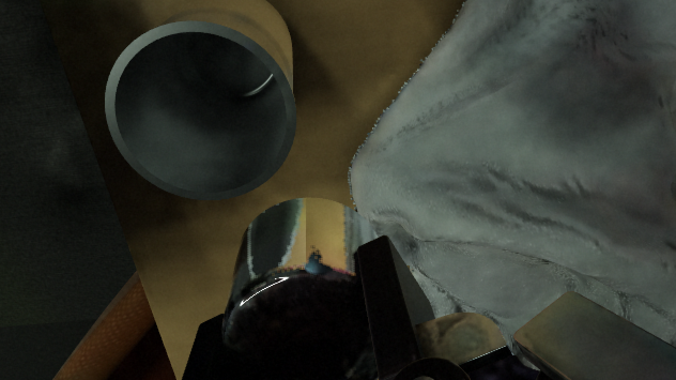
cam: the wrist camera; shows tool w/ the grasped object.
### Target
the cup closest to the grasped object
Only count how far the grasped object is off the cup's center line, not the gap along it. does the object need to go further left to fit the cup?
yes

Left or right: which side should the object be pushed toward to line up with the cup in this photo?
left

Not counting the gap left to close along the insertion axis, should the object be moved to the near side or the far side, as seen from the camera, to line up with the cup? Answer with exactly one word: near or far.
near

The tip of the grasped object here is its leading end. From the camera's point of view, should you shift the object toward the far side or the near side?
The near side

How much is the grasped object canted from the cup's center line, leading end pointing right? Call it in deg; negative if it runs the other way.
2

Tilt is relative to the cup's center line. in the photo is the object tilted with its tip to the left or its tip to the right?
right

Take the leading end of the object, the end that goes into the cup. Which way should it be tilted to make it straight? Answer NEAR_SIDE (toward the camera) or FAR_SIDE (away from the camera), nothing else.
NEAR_SIDE

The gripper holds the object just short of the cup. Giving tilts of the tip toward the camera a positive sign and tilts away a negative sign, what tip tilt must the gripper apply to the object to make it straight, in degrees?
+2°

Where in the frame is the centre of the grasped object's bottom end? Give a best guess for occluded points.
(309, 259)

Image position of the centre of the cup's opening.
(201, 118)

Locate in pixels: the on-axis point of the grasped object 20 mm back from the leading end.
(308, 311)

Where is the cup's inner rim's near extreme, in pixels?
(210, 32)

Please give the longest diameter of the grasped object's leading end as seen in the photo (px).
143

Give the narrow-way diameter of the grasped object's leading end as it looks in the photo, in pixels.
118

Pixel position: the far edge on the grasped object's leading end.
(296, 313)

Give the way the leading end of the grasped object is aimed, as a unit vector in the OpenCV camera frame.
[0.05, -0.43, 0.90]

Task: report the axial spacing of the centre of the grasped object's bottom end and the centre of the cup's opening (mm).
35

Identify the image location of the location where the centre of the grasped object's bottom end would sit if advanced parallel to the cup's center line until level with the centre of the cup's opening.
(308, 191)

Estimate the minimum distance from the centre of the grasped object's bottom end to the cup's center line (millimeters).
41
